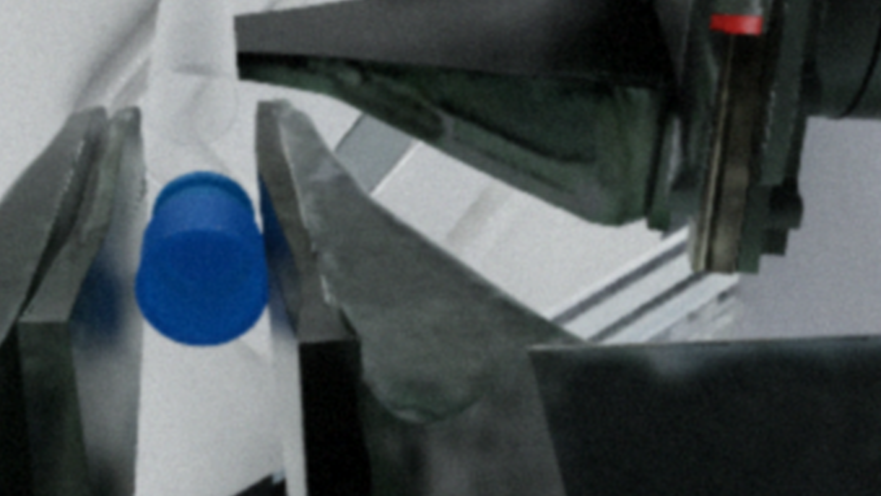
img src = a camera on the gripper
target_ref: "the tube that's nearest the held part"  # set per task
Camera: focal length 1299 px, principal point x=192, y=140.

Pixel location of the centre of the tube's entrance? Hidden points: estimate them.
x=192, y=103

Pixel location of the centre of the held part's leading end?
x=203, y=212

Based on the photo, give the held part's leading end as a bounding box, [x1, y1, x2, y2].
[152, 165, 254, 257]

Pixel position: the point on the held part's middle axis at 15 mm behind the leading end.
x=202, y=280

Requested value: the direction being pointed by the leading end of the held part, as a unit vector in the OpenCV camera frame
[0.01, -0.39, 0.92]

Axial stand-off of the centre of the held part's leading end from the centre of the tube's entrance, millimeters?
29 mm

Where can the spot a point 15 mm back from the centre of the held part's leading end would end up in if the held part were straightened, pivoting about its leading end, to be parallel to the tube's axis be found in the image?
x=202, y=276

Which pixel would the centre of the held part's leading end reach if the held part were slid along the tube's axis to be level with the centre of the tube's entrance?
x=204, y=118

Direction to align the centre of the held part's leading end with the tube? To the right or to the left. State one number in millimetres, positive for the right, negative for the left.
-2

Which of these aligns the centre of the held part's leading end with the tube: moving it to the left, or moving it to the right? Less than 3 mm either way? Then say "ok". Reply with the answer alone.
ok

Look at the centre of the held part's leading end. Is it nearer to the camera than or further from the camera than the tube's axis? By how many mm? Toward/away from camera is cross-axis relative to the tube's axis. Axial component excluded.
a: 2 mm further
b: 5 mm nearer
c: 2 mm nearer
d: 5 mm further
a

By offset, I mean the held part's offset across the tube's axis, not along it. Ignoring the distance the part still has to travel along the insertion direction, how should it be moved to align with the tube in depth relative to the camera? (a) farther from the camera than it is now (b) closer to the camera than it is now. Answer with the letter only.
b
